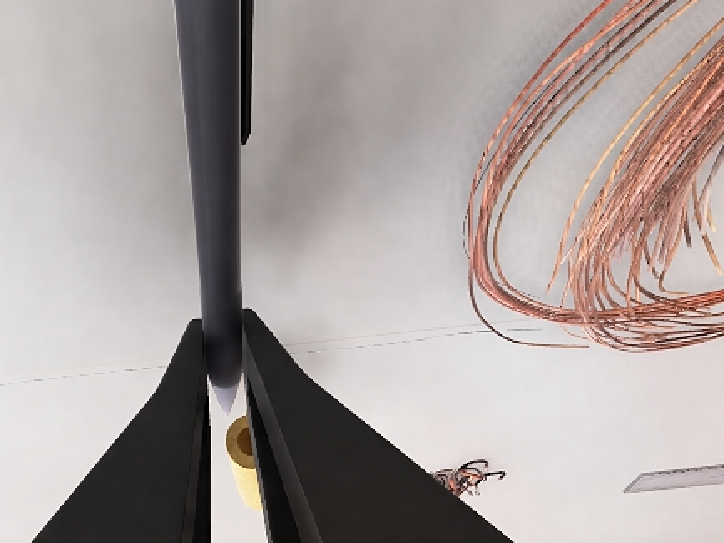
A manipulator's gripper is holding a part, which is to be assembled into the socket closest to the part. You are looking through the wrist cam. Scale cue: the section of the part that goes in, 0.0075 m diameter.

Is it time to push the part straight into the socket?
Not yet. Tilt the part's rear end 6 degrees left, pivoting on its leading end. Shift the part 5 mm right and 3 mm to the near side. Then slide it straight in.
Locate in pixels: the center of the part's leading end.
(226, 415)
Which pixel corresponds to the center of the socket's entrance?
(250, 441)
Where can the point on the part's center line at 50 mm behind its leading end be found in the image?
(223, 313)
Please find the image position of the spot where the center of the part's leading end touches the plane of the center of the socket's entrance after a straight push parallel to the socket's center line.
(232, 435)
